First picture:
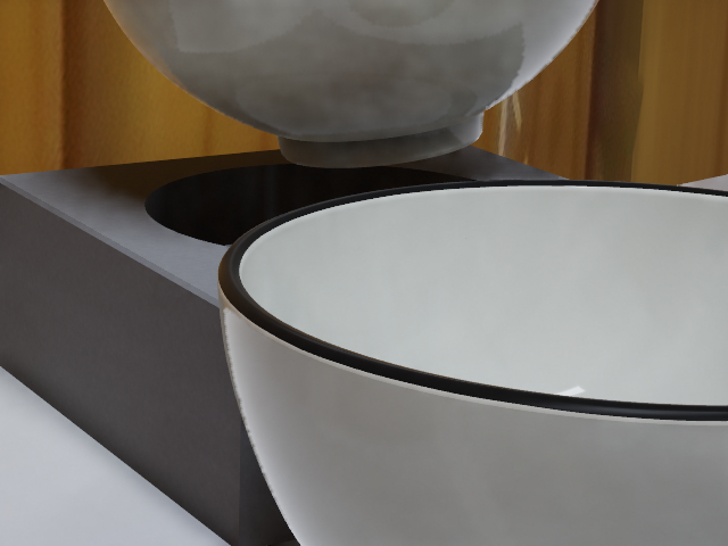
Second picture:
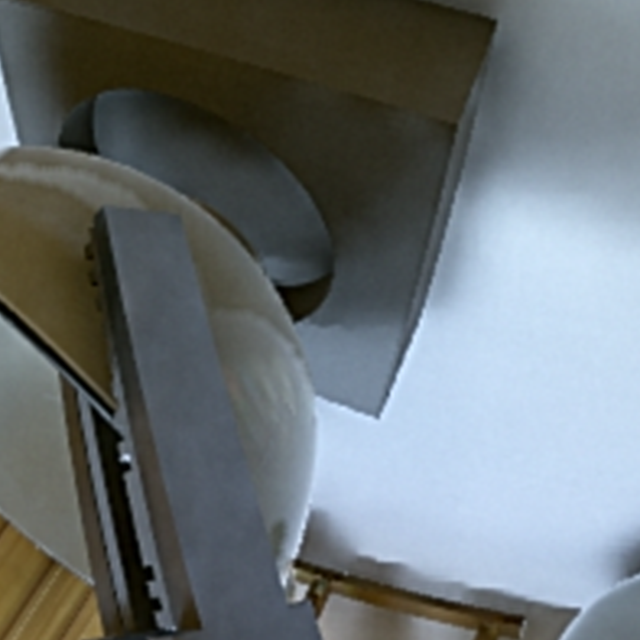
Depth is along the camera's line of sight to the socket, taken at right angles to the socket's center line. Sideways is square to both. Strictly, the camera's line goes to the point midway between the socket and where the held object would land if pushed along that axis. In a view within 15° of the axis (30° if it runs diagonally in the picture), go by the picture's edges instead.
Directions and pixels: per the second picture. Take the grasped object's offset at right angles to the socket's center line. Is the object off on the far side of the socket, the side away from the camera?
No
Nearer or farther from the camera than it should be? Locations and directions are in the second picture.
nearer
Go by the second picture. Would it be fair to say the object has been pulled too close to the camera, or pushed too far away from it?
pulled
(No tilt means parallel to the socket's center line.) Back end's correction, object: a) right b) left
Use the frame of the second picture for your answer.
a
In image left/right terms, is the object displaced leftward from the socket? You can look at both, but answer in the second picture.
No
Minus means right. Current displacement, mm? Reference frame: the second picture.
-8.3 mm
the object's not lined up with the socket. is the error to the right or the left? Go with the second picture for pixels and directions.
to the right
